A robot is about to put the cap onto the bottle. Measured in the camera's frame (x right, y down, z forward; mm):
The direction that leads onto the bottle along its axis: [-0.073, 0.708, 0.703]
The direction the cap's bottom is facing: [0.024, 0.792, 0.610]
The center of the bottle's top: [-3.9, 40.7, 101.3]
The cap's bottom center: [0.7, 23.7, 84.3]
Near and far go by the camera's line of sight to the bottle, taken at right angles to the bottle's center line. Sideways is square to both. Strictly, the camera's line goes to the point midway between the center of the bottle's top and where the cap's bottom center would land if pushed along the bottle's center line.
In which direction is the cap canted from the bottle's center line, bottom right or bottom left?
right
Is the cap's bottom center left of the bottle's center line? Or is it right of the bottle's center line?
right
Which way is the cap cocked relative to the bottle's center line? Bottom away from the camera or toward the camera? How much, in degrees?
7° toward
